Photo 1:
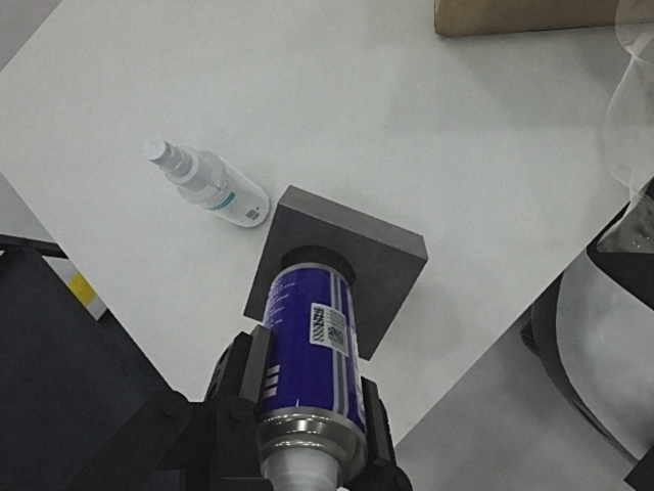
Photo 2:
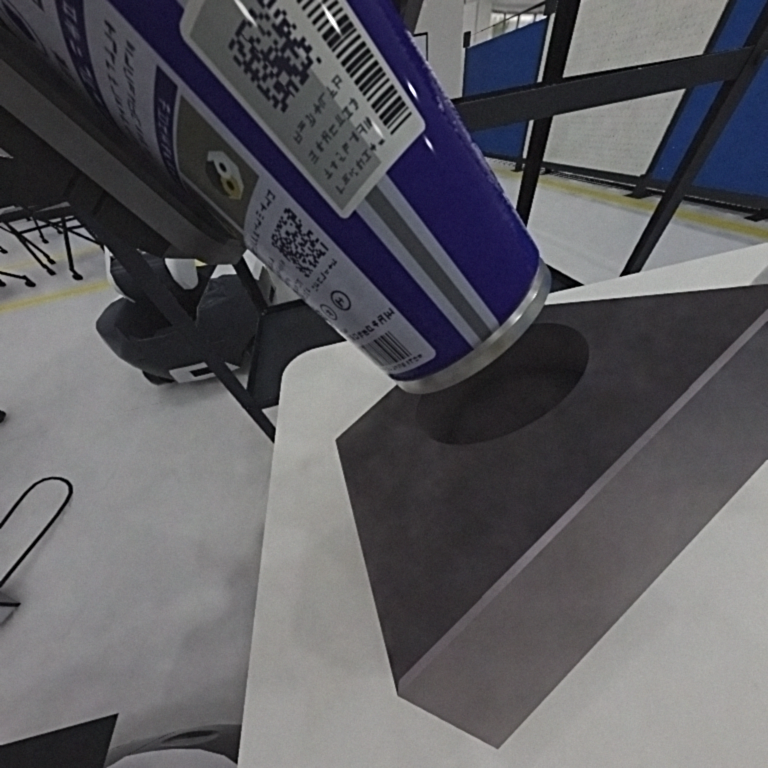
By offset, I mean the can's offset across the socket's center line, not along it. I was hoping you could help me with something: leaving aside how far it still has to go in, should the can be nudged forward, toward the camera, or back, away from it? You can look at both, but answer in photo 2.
back
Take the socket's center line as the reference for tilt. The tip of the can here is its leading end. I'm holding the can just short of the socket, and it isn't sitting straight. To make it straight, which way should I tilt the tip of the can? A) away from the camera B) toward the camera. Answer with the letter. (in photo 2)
B
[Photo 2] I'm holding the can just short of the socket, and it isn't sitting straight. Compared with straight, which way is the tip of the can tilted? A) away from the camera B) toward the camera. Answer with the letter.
A
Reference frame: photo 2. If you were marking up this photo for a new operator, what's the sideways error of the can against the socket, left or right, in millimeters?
Right, 1 mm
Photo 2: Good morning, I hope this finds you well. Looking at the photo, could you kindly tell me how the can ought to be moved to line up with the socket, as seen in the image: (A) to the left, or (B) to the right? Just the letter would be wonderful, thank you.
A
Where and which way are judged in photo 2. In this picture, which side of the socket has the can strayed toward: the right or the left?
It has strayed toward the right.
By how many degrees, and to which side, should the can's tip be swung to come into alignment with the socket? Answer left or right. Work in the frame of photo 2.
6 degrees, left
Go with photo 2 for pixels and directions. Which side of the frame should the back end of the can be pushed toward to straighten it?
Right
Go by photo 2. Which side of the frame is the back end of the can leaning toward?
Left
